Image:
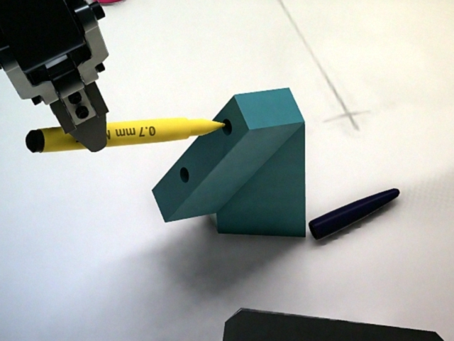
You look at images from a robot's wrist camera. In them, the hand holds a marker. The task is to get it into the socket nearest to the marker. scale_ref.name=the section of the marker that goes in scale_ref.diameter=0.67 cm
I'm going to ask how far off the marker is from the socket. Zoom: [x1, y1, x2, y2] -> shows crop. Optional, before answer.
[160, 50, 260, 150]
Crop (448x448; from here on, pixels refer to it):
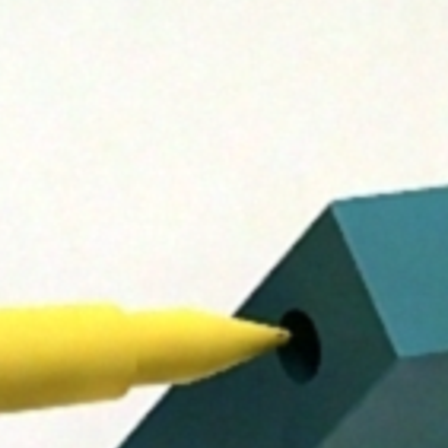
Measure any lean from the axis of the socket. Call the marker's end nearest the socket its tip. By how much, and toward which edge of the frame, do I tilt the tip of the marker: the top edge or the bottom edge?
2.7° toward the top edge
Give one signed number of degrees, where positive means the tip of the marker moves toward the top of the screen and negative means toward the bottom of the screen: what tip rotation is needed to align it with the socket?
2.7
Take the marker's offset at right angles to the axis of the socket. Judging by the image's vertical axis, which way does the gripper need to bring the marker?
Down
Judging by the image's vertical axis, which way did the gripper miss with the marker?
Up
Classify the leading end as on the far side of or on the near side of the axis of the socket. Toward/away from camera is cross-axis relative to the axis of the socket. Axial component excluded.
Near side
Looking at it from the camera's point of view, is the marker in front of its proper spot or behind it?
front
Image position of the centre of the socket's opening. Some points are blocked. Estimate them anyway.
x=298, y=346
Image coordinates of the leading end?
x=291, y=336
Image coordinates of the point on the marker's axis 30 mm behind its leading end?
x=42, y=357
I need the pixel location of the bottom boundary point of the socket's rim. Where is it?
x=303, y=384
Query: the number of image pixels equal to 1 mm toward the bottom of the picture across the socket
9.7
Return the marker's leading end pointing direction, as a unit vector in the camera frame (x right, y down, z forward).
[0.83, -0.09, 0.55]
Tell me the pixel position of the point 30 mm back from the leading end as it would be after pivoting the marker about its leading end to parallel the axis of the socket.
x=48, y=371
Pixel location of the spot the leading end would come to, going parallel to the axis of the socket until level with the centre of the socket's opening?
x=303, y=334
